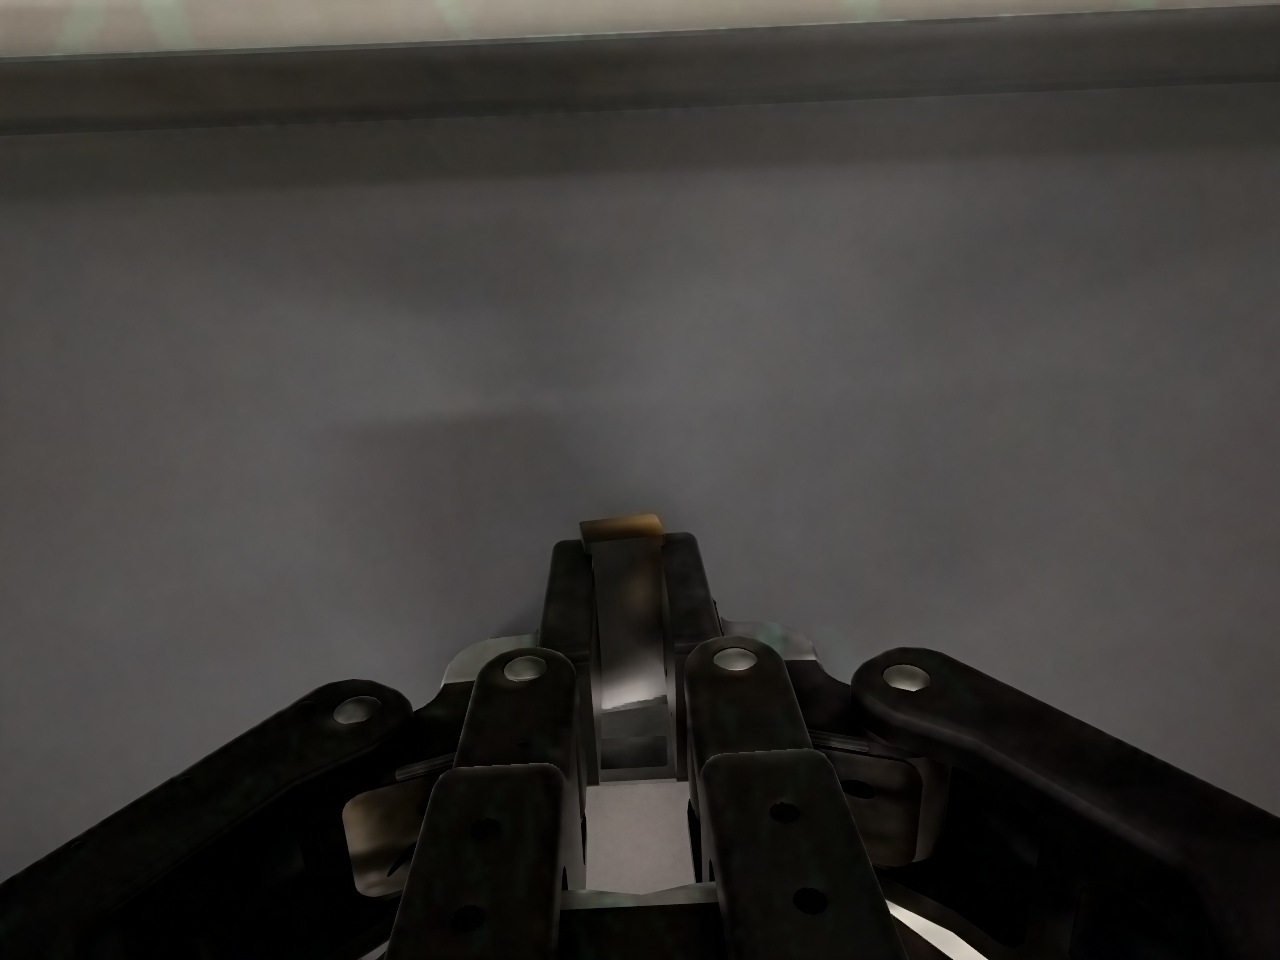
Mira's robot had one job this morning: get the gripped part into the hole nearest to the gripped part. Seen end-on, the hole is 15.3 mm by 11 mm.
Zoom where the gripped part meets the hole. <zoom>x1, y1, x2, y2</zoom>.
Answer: <zoom>460, 430, 840, 810</zoom>
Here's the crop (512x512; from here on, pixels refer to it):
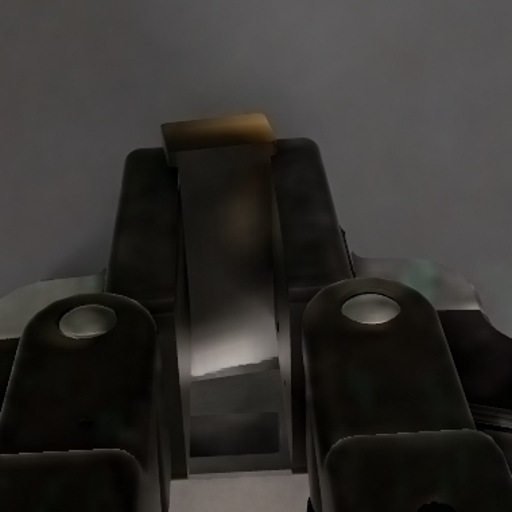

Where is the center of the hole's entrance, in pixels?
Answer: [220, 434]

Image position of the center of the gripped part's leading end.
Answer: [229, 355]

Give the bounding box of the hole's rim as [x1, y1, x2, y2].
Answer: [157, 411, 282, 459]

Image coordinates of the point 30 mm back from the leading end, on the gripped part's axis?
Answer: [219, 145]

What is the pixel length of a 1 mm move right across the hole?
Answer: 7.9

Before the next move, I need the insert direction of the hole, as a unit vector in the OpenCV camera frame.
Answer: [0.05, 0.99, 0.16]

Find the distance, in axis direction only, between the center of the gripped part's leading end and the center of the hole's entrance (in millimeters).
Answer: 7.8 mm

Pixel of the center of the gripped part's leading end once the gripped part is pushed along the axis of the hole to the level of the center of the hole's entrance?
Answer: [232, 411]

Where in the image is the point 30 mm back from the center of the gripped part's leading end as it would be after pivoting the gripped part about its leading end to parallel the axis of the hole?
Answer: [216, 130]

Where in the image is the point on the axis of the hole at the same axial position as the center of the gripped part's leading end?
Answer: [217, 376]

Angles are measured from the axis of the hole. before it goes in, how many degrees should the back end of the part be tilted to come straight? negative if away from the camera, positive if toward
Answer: -11.1°

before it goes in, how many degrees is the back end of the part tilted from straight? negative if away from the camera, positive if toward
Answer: +11.1°

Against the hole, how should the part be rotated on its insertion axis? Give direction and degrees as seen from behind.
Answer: Clockwise 9.7°

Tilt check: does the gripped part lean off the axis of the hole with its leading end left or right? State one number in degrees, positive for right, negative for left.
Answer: -0.2

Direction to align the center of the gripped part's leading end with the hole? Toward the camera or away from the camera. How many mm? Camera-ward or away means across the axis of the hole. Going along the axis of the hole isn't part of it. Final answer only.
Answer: Toward, 6.1 mm

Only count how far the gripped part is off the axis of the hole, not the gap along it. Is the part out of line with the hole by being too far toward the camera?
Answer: No
